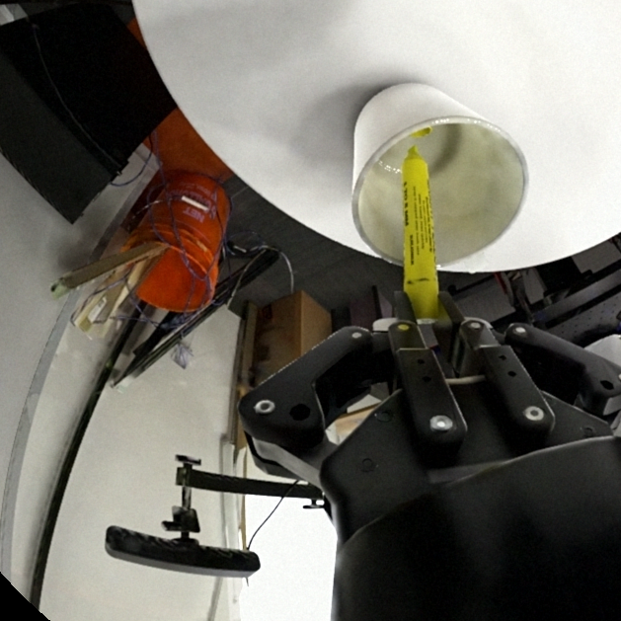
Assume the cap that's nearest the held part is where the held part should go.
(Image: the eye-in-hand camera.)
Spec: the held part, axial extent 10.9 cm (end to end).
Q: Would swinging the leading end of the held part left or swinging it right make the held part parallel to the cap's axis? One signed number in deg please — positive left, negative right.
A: 4

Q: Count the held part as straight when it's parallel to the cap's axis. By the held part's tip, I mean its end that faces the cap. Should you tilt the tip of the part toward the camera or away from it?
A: toward

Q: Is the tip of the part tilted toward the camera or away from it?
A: away

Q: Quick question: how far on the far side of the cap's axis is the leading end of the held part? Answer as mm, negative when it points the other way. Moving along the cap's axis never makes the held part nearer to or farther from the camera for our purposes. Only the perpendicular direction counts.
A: 8.3

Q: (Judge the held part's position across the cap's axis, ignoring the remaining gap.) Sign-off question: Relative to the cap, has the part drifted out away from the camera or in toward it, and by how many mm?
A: Out away from the camera, 8.3 mm

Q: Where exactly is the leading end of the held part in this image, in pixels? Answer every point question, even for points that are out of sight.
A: (413, 145)

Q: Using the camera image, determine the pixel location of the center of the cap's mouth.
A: (419, 131)

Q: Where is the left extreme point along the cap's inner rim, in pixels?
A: (407, 133)

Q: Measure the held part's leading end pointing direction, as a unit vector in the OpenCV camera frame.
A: [0.02, -0.95, 0.32]

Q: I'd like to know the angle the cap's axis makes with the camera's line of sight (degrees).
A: 64

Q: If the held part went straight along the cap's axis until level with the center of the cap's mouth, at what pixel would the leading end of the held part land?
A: (411, 138)

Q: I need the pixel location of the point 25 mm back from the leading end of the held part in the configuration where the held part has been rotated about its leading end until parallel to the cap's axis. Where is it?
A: (419, 182)

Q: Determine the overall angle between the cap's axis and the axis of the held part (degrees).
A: 15
